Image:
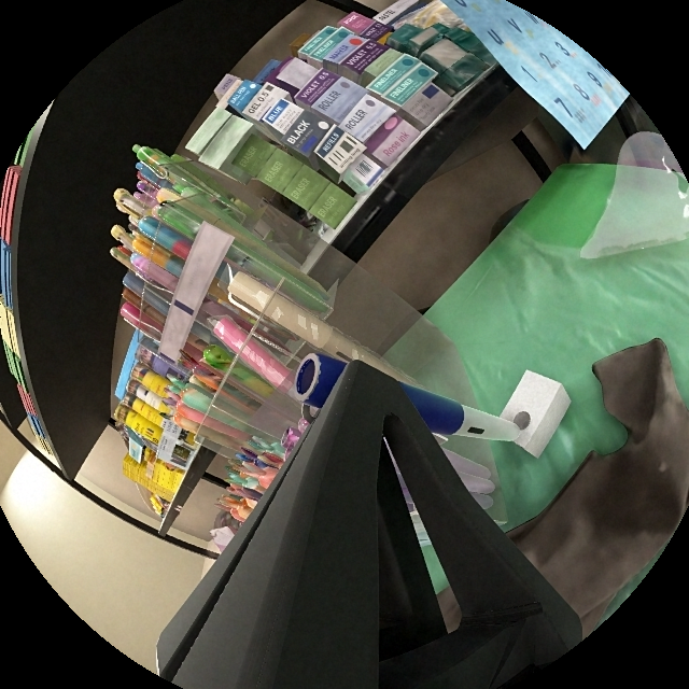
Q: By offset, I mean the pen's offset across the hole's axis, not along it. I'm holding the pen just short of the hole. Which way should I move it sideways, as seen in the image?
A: Right.
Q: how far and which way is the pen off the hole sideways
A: 7 mm left
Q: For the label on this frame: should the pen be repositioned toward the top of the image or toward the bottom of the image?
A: Top
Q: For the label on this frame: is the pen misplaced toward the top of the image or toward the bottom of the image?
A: Bottom
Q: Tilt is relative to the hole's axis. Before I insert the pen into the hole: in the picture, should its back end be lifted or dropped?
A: Lifted
